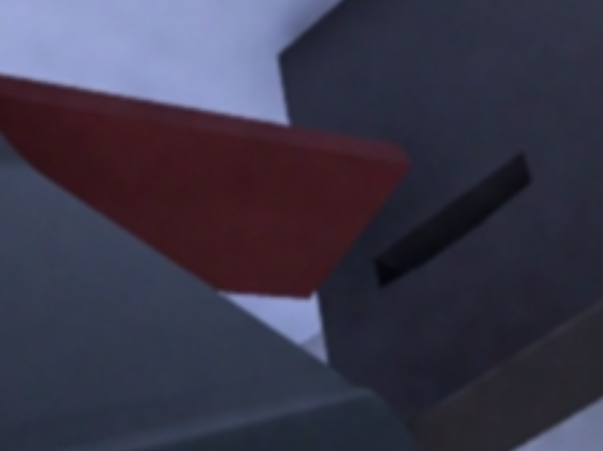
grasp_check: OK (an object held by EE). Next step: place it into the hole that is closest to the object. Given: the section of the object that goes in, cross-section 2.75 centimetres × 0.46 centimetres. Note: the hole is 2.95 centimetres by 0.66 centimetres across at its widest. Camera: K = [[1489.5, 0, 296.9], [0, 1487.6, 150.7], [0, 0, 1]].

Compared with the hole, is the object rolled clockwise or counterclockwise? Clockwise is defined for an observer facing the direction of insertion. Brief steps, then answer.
Across its leading end, its midline runs from (304, 290) to (406, 155)
Matched to the hole, that would run from (299, 276) to (413, 168)
So it's rolled about 10° counterclockwise
=> counterclockwise

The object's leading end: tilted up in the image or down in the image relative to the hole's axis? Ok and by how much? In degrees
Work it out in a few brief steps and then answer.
Leading end at (354, 224)
30 mm back along its center line: (176, 204)
If it were straight, that would be at (189, 142)
The difference has a component of 59.8 px down in the image
At about 7.85 px/mm, that's 59.8 / 7.85 = 7.6 mm
Its tail end leans asin(7.6 / 30) = 15° that way, so its leading end points up in the image
=> 15° up

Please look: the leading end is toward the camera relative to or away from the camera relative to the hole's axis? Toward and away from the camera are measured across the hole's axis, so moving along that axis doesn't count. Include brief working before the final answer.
Leading end at (354, 224), hole at (450, 224)
Gap along the axis ≈ 12.8 mm
Pushed straight in, it lands at (416, 255)
Its miss has a component of 16.1 px away from the camera
Scale that way ≈ 4.64 px/mm
Offset = 16.1 / 4.64 = 3.5 mm
=> away

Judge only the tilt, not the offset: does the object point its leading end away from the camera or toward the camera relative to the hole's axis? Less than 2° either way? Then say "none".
away

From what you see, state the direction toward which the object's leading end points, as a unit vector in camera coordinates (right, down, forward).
[0.77, 0.12, 0.62]

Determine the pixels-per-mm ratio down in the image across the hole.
7.0

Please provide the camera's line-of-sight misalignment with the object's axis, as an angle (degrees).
49

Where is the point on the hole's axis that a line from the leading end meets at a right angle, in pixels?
(388, 192)

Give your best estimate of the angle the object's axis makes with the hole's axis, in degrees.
15
